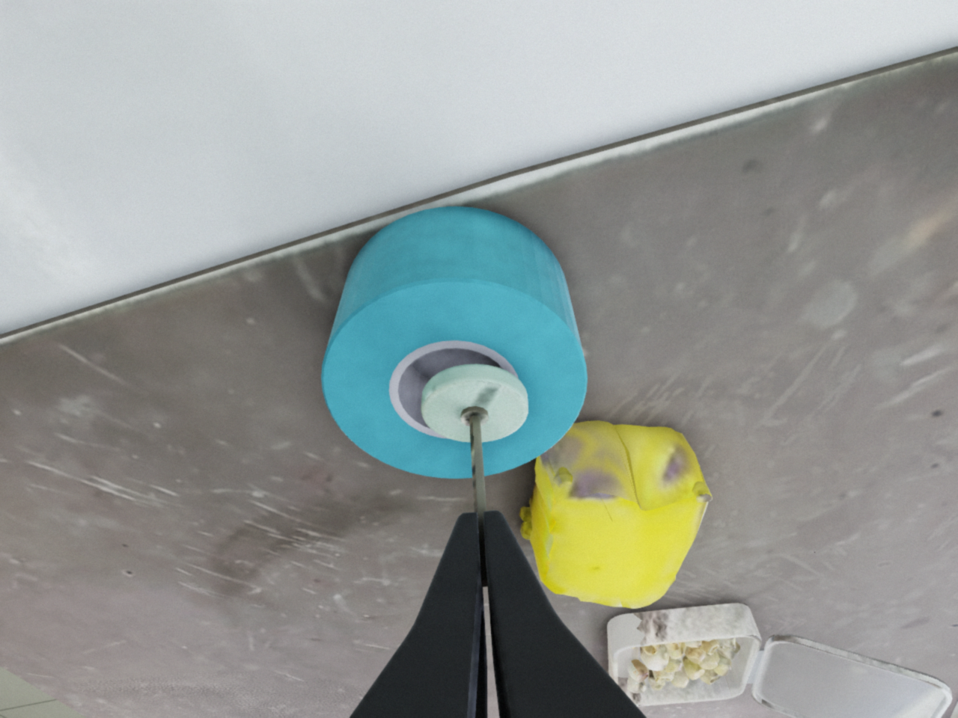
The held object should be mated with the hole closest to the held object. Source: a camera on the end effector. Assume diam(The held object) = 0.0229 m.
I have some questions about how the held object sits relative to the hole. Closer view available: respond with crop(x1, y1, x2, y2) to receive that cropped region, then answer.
crop(300, 340, 570, 610)
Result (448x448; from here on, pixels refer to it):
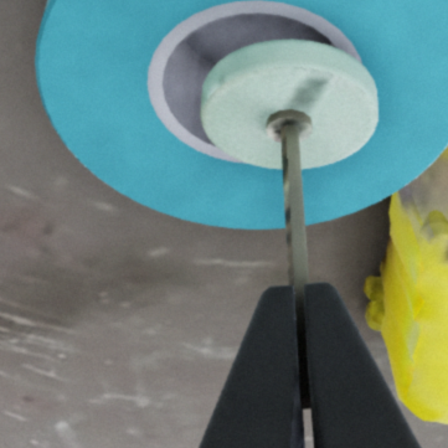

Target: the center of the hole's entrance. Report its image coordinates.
(256, 87)

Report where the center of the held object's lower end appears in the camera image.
(289, 93)

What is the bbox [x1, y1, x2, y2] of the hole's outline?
[162, 12, 350, 154]

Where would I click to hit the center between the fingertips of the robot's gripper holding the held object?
(301, 321)

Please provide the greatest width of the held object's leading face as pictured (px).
174

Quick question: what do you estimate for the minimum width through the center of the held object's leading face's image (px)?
106

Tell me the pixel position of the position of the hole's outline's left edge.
(162, 87)

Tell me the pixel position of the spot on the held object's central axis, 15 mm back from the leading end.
(289, 191)

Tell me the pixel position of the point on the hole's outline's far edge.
(257, 154)

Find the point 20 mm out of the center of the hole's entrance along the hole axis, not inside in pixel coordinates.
(254, 199)

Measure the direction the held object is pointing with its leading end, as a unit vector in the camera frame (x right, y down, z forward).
[0.00, -0.76, 0.65]

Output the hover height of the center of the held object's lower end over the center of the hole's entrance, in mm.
3

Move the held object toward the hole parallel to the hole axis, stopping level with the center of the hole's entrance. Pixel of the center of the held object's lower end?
(289, 79)

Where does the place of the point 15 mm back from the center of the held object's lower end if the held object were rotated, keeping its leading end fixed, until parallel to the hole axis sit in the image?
(290, 177)

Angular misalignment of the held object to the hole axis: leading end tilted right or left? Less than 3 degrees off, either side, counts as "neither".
neither

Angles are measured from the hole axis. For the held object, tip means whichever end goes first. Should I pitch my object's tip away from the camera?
Yes.

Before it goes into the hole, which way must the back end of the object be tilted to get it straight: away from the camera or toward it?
The back end must be tilted 11° toward the camera.

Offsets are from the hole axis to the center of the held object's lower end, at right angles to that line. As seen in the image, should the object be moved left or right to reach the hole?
Left

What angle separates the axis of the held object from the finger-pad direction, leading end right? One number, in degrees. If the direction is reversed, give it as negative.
3

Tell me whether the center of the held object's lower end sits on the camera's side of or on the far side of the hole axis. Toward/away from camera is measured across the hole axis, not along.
Camera's side

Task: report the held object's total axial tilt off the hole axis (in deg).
11
